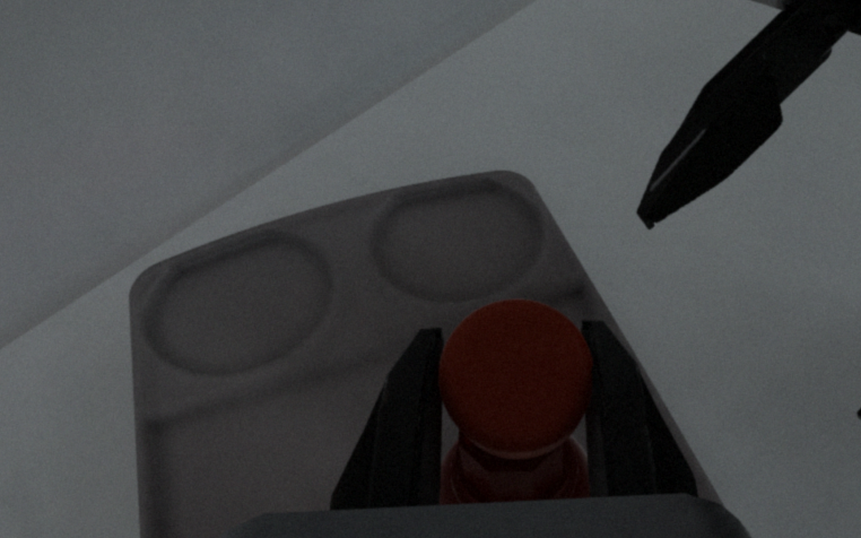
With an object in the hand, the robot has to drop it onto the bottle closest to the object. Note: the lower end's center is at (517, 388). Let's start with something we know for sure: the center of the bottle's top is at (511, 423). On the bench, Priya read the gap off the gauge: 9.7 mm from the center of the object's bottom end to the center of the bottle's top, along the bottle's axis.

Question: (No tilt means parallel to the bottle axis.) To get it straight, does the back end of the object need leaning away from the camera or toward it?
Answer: Away from the camera

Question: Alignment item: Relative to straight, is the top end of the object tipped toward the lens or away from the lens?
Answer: The top end is tipped 23.9° toward the lens.

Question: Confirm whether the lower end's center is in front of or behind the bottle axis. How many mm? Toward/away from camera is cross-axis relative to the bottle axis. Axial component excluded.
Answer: behind, 3 mm

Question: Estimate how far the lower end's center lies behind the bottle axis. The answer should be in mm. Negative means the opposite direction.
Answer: +3
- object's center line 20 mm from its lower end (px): (515, 371)
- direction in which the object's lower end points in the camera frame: [0.02, 0.26, 0.96]
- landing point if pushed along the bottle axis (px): (519, 411)
